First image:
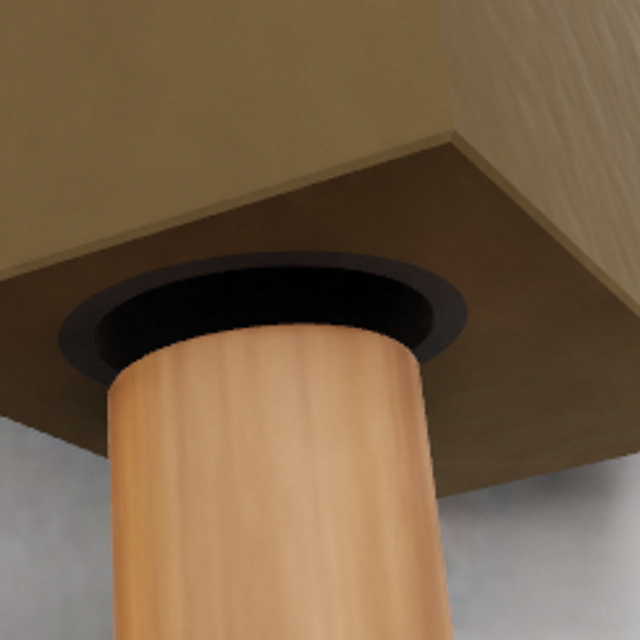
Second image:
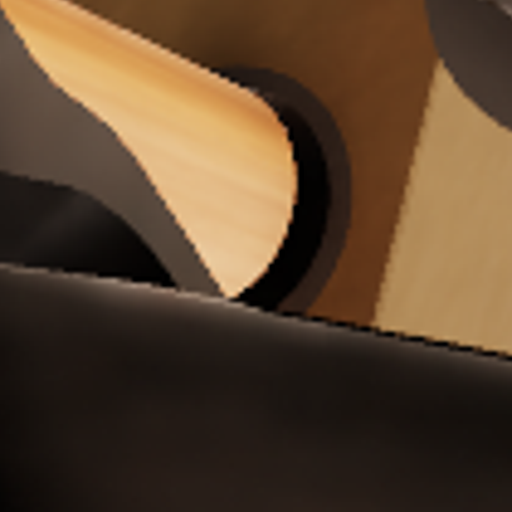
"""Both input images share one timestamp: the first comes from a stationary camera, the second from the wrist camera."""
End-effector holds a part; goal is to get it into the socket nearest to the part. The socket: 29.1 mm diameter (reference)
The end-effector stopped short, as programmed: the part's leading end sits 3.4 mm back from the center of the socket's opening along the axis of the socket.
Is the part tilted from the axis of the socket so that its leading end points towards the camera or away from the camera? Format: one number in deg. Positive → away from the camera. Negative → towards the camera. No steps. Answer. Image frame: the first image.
-2
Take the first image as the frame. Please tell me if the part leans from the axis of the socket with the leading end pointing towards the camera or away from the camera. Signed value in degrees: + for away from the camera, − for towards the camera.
-2
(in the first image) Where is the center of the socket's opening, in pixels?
(265, 335)
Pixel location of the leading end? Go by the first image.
(264, 374)
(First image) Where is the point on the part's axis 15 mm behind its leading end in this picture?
(279, 553)
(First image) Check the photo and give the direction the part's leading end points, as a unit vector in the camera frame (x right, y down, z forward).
[-0.11, -0.88, 0.46]
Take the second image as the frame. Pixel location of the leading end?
(205, 195)
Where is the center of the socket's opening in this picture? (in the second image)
(221, 205)
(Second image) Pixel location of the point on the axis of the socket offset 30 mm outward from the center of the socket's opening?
(62, 140)
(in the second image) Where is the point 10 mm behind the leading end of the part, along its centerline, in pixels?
(152, 174)
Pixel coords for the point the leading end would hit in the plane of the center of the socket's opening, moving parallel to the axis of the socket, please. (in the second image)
(222, 202)
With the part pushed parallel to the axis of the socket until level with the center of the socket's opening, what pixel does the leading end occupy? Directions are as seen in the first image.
(261, 336)
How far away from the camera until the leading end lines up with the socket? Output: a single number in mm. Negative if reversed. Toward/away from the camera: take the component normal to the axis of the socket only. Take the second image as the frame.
0
